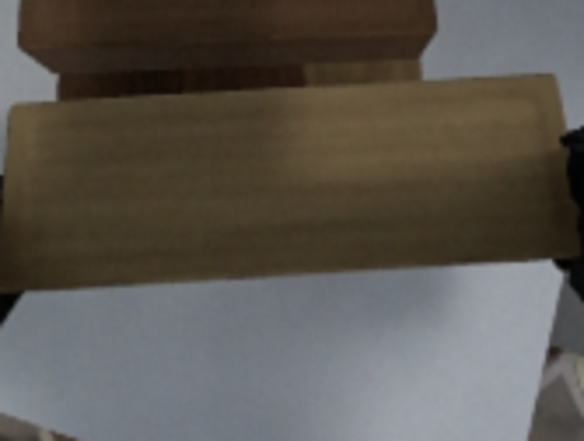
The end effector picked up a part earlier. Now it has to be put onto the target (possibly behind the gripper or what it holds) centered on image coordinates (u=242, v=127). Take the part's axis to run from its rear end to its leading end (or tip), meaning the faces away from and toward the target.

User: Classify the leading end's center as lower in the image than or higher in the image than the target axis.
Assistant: Lower
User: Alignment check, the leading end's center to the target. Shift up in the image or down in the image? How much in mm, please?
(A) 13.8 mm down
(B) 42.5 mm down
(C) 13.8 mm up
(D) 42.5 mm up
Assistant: C
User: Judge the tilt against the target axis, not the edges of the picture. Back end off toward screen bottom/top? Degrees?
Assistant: Toward screen top, 4°
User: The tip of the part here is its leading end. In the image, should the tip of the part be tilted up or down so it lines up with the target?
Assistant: up
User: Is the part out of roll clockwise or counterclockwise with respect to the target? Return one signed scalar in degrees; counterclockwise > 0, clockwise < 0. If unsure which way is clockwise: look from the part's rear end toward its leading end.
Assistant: 1
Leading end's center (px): (292, 194)
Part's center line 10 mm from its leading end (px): (290, 181)
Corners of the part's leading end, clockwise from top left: (55, 132), (518, 105), (544, 261), (46, 291)
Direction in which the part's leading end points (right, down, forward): [0.00, 0.26, 0.97]
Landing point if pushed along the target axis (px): (291, 205)
